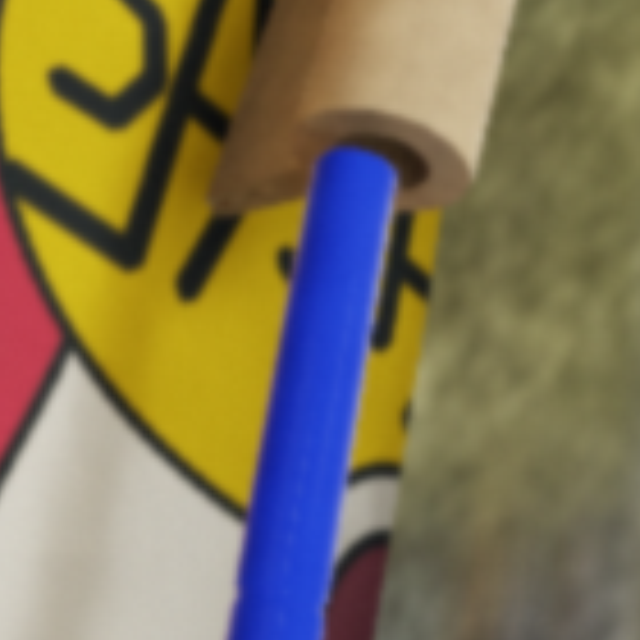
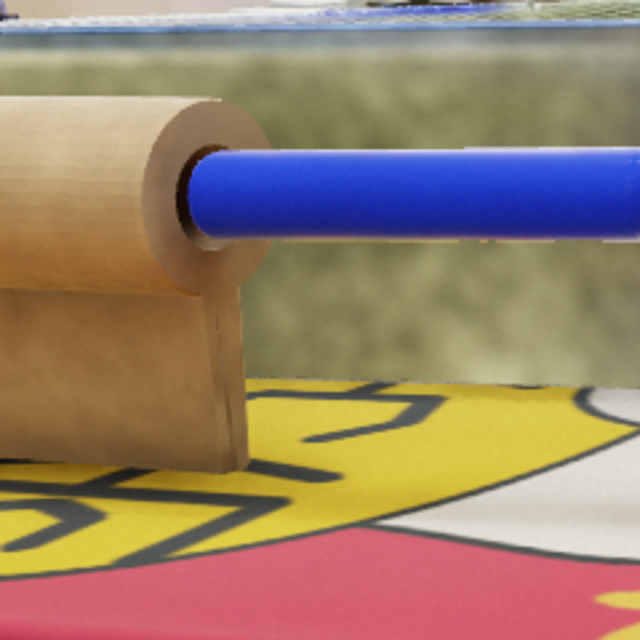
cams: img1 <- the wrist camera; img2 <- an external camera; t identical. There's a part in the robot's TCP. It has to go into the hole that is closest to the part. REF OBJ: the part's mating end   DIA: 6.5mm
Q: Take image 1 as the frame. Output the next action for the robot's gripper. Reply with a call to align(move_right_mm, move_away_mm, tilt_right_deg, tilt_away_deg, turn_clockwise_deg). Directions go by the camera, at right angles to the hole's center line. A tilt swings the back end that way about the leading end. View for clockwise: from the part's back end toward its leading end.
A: align(1.7, 2.1, -5, -3, 0)
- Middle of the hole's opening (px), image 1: (380, 162)
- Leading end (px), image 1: (355, 167)
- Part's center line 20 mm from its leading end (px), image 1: (311, 414)
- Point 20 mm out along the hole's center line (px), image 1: (317, 391)
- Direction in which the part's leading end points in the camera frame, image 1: [0.13, -0.91, 0.39]
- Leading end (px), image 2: (214, 196)
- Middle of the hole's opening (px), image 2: (214, 197)
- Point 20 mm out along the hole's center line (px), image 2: (446, 203)
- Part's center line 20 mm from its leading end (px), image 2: (467, 195)
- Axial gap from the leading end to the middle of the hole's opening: 2.3 mm
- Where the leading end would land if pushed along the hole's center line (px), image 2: (188, 195)
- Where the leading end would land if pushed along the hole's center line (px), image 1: (362, 142)
